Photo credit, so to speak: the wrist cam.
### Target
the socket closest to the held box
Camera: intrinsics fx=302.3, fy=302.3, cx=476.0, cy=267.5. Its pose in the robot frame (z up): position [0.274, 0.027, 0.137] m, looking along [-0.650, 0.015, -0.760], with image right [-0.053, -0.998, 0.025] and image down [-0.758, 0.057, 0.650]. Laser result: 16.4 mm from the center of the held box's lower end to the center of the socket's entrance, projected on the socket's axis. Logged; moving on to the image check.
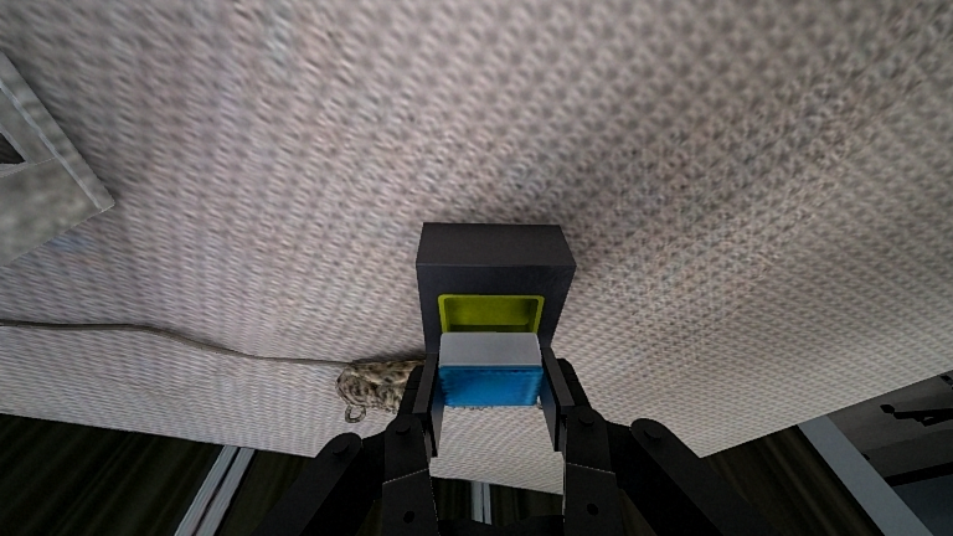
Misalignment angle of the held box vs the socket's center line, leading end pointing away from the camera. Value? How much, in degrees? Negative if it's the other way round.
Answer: 0
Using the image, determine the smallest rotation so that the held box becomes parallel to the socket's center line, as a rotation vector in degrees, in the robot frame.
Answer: [0, 0, 0]
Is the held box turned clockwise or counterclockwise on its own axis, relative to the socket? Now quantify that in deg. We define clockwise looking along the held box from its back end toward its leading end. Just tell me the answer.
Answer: 0°
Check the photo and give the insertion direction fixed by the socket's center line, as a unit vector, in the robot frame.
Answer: [0.00, 0.00, -1.00]
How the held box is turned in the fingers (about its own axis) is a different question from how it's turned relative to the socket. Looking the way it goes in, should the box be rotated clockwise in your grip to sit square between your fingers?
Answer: No
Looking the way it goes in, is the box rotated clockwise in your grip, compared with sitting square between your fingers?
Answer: Yes
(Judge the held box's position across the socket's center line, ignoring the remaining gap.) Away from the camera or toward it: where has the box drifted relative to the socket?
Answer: Away from it
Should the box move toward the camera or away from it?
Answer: toward
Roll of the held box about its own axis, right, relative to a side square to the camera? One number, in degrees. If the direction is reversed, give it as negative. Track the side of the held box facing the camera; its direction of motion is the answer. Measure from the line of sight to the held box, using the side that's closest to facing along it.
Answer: 5
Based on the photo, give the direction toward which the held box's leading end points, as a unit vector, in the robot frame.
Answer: [0.00, -0.01, -1.00]
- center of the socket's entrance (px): (490, 321)
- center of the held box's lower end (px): (488, 351)
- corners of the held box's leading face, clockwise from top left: (441, 330), (539, 331), (529, 369), (444, 369)
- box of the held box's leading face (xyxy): [441, 330, 539, 369]
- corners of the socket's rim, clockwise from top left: (443, 297), (541, 298), (530, 341), (445, 341)
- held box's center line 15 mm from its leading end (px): (490, 379)
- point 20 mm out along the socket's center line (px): (493, 354)
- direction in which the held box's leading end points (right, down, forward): [-0.02, -0.65, 0.76]
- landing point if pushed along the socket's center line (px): (487, 324)
